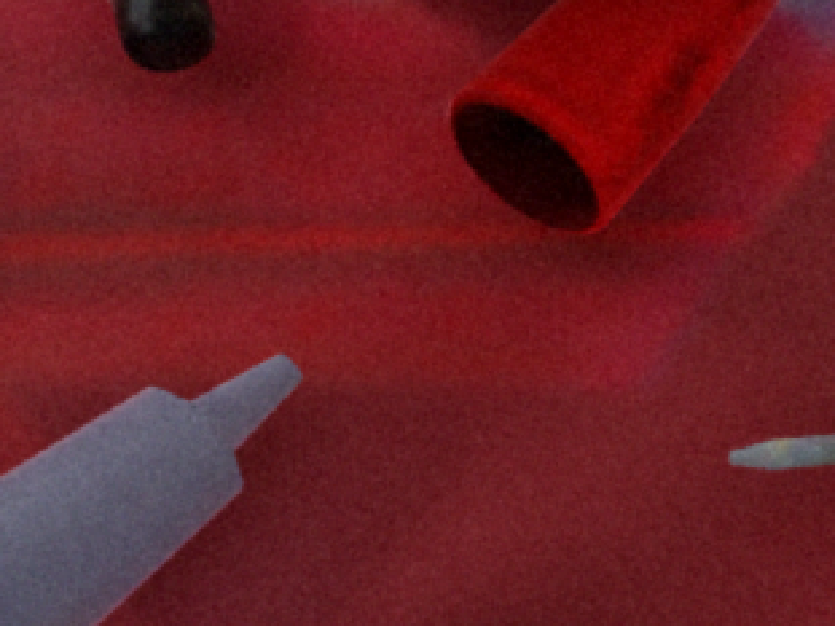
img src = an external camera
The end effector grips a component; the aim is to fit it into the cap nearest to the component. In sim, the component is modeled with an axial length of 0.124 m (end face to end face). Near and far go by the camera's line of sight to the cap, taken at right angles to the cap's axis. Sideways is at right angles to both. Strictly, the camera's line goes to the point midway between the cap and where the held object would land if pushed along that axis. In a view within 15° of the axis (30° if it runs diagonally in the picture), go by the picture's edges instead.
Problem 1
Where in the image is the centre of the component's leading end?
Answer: (290, 367)
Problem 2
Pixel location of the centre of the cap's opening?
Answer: (524, 168)
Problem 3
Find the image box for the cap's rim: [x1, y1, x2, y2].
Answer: [455, 105, 594, 227]
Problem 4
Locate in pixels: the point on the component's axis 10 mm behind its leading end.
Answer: (146, 474)
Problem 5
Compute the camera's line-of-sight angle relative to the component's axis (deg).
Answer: 75
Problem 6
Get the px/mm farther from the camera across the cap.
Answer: 5.6
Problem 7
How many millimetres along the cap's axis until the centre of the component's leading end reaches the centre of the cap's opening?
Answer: 23 mm
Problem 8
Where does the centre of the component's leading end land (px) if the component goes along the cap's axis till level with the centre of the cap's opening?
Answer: (514, 142)
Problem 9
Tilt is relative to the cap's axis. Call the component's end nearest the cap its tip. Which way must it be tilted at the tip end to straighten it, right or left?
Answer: left
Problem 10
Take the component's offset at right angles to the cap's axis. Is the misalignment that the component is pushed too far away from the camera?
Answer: No
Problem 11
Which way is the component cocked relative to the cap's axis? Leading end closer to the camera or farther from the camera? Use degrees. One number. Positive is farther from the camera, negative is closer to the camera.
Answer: 0
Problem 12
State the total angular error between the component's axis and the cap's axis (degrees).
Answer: 9
